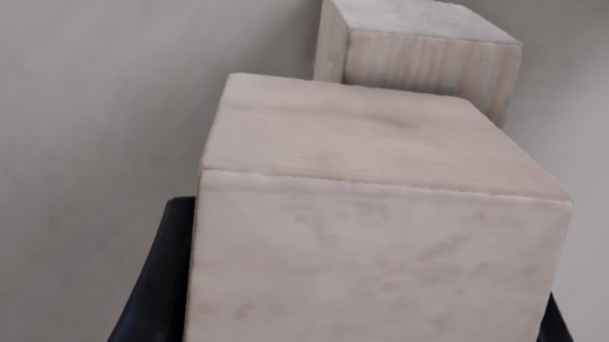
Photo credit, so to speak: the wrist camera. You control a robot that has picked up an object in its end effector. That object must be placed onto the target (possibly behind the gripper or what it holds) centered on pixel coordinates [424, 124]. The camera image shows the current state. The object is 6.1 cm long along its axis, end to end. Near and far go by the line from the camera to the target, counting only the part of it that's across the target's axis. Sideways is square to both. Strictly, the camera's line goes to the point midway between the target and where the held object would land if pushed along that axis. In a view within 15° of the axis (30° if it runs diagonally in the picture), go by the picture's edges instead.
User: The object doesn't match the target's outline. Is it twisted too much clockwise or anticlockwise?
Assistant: clockwise
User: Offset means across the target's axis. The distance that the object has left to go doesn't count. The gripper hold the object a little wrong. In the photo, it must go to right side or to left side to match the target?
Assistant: Right side
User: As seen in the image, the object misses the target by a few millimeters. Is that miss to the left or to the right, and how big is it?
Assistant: To the left, 29.8 mm
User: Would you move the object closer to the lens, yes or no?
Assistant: Yes
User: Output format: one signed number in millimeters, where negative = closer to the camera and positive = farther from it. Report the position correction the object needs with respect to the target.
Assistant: -3.5
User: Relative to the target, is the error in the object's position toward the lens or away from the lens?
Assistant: Away from the lens
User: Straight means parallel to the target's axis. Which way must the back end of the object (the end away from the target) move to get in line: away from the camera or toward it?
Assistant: Away from the camera
